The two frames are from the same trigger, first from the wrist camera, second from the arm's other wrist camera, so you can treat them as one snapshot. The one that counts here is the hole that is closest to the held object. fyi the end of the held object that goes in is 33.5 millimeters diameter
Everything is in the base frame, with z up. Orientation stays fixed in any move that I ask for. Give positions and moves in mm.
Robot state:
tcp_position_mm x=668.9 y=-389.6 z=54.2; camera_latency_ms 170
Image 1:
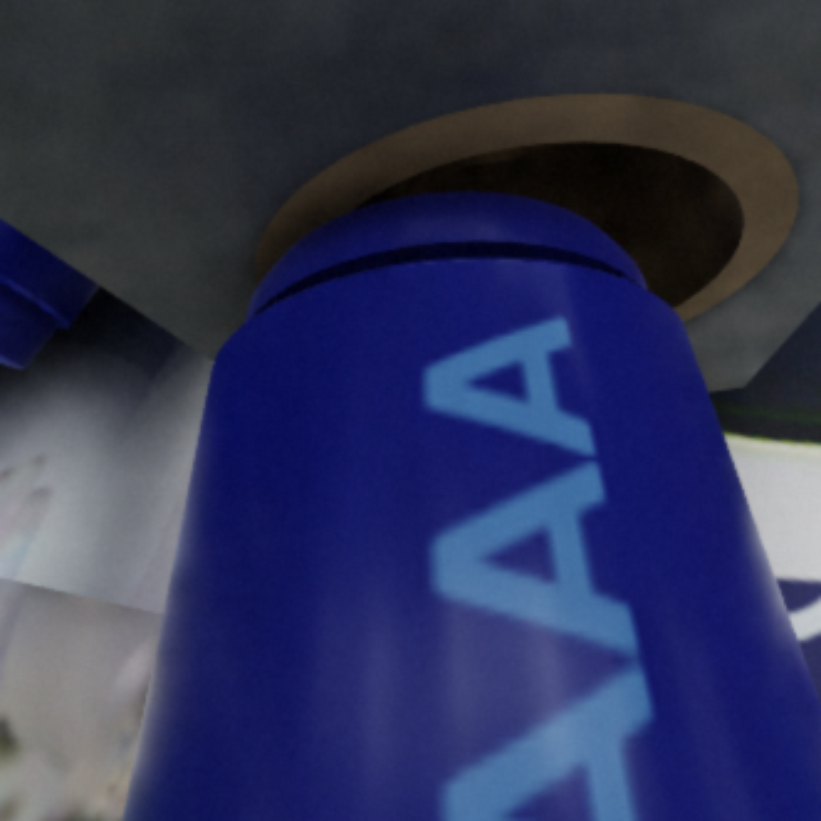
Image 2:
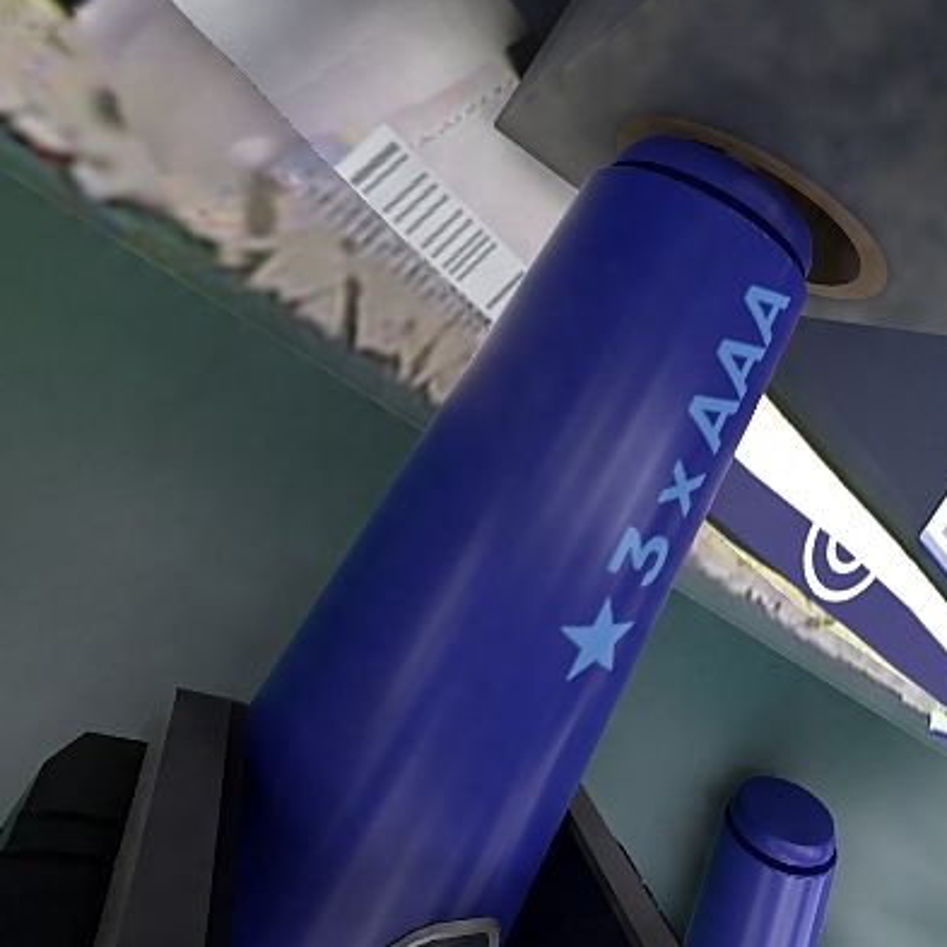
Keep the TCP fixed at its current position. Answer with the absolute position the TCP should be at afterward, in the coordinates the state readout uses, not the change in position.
x=668.9 y=-389.6 z=54.2
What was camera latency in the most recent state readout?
170 ms
